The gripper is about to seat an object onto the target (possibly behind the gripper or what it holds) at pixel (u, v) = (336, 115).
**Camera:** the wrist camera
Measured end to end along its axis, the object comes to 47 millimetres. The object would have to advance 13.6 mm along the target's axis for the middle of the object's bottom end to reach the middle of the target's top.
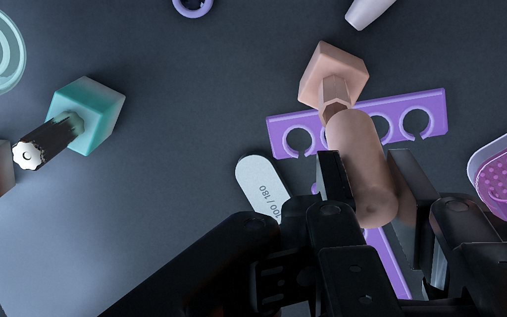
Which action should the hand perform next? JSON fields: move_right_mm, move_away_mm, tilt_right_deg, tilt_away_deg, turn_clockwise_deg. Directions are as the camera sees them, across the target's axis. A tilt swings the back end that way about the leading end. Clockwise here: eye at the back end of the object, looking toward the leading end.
{"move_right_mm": -4.1, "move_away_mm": -2.6, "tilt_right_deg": -3, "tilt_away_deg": -12, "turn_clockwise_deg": 0}
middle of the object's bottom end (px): [349, 130]
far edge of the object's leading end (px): [352, 150]
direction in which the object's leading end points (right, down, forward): [0.01, -0.53, 0.85]
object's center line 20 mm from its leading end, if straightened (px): [353, 149]
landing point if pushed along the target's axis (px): [347, 119]
